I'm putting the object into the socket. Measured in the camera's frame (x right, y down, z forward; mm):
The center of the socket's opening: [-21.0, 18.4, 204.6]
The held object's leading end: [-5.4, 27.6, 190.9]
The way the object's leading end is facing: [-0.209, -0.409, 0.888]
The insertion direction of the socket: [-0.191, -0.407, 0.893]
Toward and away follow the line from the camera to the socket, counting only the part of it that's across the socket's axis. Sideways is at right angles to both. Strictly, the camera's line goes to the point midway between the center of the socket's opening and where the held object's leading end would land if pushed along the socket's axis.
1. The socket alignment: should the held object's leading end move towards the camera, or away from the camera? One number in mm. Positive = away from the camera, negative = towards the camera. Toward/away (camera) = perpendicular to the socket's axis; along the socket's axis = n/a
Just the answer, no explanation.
-4.9

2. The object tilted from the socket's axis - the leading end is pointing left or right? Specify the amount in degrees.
left, 1°

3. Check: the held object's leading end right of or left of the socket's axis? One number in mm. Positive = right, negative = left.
11.5
